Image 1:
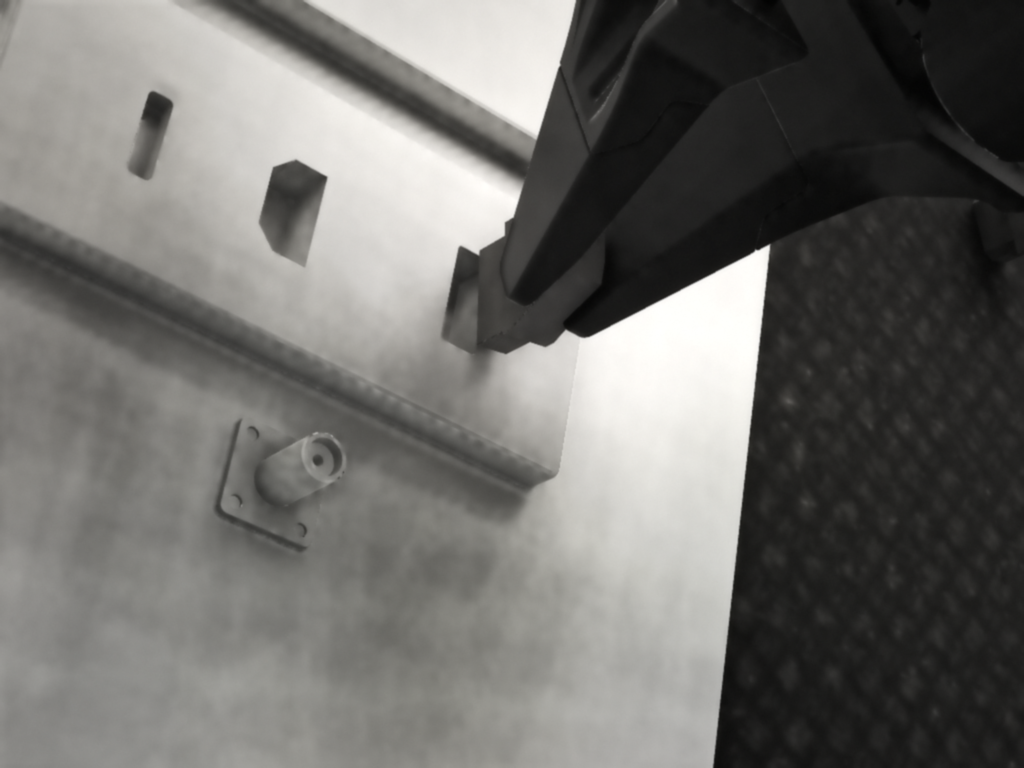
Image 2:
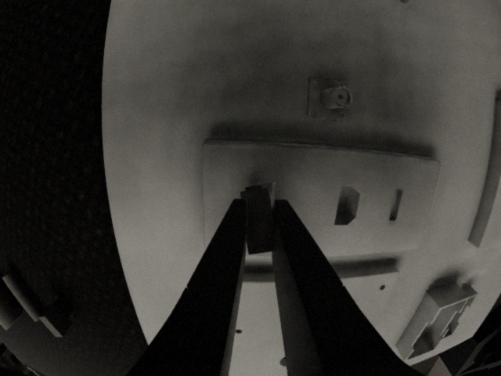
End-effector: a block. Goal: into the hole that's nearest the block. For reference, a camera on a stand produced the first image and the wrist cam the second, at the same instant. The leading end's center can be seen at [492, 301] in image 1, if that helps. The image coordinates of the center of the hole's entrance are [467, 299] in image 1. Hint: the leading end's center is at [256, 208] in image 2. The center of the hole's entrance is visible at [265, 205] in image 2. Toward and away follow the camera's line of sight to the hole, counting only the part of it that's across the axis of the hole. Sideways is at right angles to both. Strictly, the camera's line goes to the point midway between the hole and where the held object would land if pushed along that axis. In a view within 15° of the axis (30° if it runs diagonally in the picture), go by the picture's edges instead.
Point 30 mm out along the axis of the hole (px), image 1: [573, 239]
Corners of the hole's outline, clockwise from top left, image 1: [459, 244], [492, 263], [475, 355], [440, 337]
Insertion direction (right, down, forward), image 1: [-0.60, 0.30, 0.74]
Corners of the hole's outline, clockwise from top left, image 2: [257, 181], [275, 182], [272, 226], [254, 226]
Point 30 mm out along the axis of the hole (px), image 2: [273, 242]
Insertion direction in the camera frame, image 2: [-0.03, -0.30, 0.95]
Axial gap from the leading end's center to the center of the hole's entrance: 3 mm
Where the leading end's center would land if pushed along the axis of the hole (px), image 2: [256, 205]
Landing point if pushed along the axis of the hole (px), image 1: [483, 307]
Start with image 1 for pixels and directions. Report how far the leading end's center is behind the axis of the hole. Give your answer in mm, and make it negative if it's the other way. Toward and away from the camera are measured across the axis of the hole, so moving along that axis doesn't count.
+3
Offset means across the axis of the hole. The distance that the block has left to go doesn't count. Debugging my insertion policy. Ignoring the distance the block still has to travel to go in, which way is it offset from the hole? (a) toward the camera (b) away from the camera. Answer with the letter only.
b
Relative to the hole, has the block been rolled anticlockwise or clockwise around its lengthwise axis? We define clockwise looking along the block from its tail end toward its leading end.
Anticlockwise
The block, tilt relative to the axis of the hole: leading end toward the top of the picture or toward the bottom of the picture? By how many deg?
Up, 1 degree
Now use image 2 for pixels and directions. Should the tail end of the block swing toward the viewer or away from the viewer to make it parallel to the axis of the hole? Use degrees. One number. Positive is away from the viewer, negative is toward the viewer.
+1
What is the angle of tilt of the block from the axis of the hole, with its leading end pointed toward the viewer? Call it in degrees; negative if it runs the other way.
-1
